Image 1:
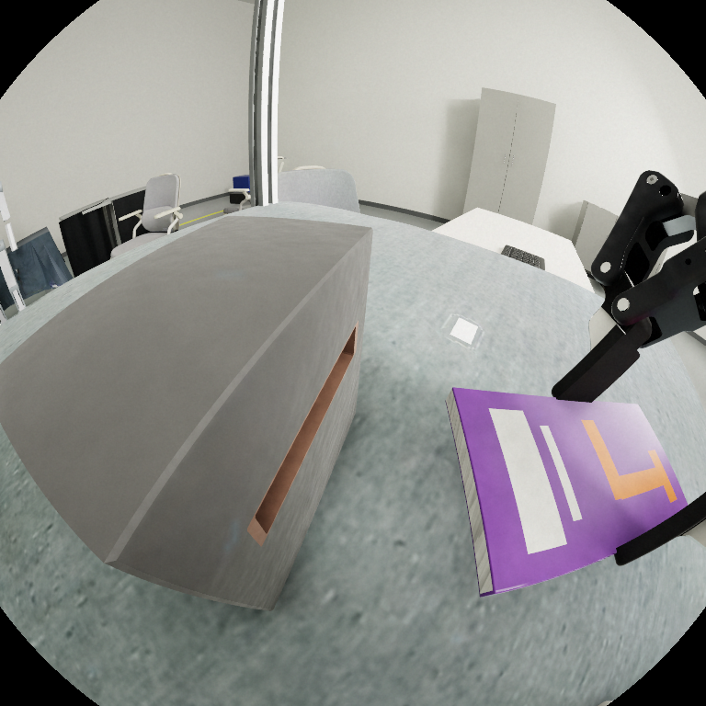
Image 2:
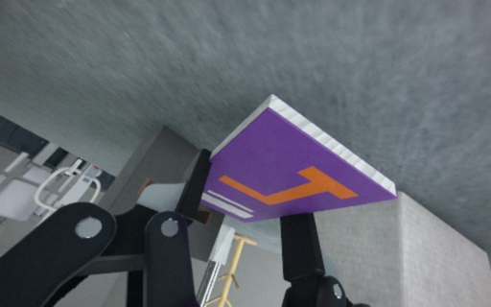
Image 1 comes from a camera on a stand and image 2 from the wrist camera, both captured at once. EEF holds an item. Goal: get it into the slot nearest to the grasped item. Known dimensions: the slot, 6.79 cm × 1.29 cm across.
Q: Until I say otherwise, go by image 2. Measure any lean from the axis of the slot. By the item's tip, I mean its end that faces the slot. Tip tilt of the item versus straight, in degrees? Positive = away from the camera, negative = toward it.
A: +13°
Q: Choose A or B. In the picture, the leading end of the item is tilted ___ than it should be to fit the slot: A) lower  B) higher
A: A
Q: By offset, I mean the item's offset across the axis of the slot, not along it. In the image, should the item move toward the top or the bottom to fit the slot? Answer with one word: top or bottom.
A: bottom
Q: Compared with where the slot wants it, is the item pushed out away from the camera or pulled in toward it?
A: Pushed out
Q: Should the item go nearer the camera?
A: Yes
